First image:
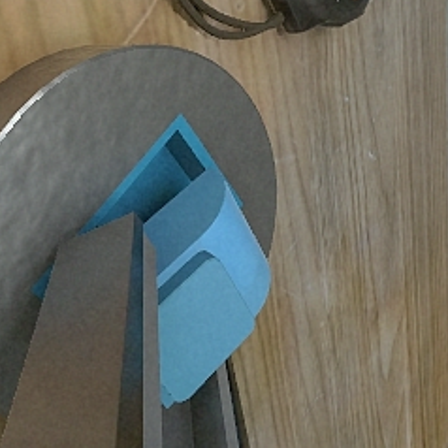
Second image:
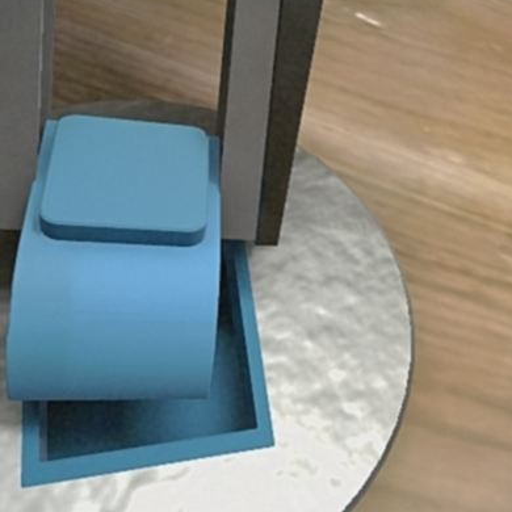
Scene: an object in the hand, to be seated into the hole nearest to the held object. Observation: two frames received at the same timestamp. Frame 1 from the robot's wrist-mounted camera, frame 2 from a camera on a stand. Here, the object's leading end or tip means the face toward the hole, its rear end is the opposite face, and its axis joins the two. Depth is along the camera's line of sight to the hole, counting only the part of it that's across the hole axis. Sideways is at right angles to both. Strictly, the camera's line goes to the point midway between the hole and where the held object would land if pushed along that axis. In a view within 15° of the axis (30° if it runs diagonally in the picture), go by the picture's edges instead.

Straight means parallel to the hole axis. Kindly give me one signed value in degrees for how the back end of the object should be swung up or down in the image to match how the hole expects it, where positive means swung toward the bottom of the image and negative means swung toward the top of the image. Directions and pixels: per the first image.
-7°

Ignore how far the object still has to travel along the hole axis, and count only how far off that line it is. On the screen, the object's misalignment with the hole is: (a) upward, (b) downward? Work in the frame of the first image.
(b) downward

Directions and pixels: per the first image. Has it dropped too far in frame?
Yes

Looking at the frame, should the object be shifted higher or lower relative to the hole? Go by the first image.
Higher

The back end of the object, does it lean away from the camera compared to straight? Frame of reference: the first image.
No

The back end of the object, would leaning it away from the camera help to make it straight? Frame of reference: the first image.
Yes

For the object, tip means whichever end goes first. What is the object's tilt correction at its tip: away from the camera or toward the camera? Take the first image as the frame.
The tip needs 5° toward the camera.

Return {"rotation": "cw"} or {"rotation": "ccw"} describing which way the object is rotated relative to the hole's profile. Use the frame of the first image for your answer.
{"rotation": "cw"}

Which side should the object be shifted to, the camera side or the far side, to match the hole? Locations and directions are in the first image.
The camera side, 3.1 mm.
